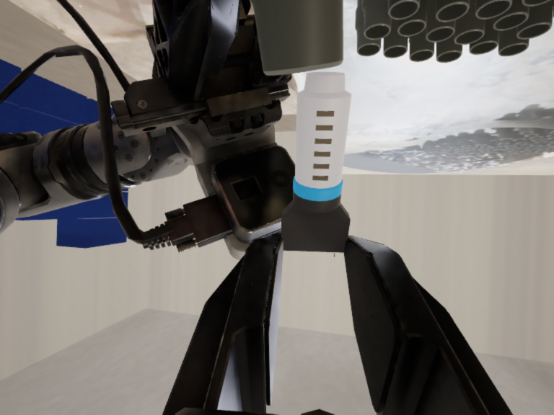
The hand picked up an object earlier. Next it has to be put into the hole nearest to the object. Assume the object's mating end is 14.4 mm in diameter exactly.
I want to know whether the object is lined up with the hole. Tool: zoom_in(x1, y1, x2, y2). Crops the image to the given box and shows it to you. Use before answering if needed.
zoom_in(180, 30, 430, 280)
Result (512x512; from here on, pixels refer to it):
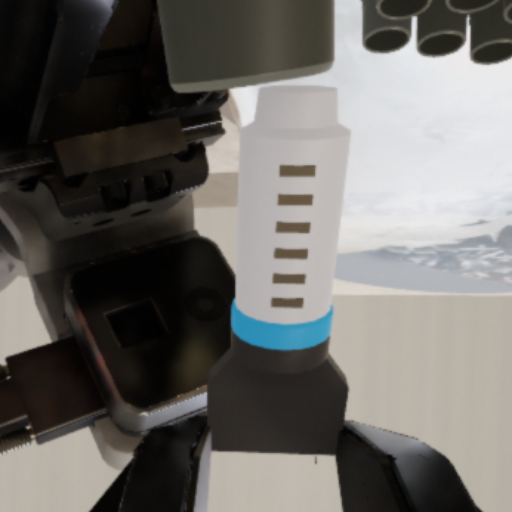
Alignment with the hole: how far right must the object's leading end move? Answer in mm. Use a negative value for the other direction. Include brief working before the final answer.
Leading end at (298, 88), hole at (251, 79)
Gap along the axis ≈ 1.8 mm
Pushed straight in, it lands at (297, 73)
Its miss has a component of 46.8 px right
Scale that way ≈ 7.97 px/mm
Offset = 46.8 / 7.97 = 5.9 mm
=> -5.9
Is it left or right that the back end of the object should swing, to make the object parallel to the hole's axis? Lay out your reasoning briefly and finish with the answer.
Leading end at (298, 88)
50 mm back along its center line: (274, 409)
If it were straight, that would be at (314, 412)
The difference has a component of 39.7 px left
At about 5.96 px/mm, that's 39.7 / 5.96 = 6.7 mm
Its back end leans asin(6.7 / 50) = 8° that way, so its leading end points right
=> Right
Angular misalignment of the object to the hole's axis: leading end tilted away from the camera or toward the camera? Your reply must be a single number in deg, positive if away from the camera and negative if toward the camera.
-1
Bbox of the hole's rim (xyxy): [180, 68, 324, 91]
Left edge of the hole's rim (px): (180, 89)
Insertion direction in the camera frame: [-0.14, -0.87, -0.48]
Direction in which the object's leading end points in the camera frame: [-0.01, -0.86, -0.51]
